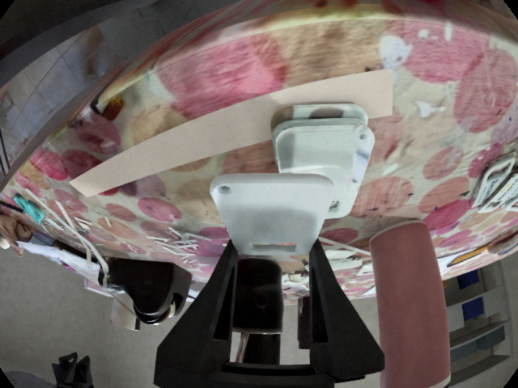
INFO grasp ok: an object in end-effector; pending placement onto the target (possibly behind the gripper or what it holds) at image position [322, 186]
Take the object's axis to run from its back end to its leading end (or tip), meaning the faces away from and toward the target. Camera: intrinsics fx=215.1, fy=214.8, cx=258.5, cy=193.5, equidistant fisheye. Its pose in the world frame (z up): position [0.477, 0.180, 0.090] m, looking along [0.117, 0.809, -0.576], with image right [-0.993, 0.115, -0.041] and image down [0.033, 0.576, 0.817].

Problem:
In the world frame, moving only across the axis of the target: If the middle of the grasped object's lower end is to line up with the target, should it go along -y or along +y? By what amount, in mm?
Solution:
9 mm +y
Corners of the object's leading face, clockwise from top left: [206, 172], [338, 172], [309, 249], [238, 248]
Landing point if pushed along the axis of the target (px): [273, 178]
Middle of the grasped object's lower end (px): [273, 222]
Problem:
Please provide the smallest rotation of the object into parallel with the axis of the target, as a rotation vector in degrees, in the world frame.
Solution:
[1, -1, 0]
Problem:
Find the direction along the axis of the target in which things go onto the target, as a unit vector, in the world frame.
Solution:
[0.00, 0.00, -1.00]
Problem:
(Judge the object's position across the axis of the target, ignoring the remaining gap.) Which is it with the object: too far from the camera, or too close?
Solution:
Too close to the camera, 11 mm.
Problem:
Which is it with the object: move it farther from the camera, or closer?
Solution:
Move it farther from the camera, 11 mm.
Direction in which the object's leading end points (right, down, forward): [0.05, -0.82, 0.57]
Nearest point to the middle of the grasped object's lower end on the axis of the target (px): [328, 228]
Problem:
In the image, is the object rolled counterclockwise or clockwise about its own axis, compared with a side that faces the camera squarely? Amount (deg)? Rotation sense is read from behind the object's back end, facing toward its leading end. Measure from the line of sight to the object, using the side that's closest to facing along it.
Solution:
1° counterclockwise
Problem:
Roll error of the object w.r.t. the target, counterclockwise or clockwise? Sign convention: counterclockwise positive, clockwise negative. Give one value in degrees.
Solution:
-5
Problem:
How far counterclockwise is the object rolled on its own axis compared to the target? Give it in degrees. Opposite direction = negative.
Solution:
-5
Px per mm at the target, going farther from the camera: 1.0
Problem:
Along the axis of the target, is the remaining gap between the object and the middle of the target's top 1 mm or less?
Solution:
No
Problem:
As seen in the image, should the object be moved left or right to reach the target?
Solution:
Right
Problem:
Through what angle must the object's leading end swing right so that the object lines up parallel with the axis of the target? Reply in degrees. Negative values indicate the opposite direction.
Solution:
-1
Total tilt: 1°
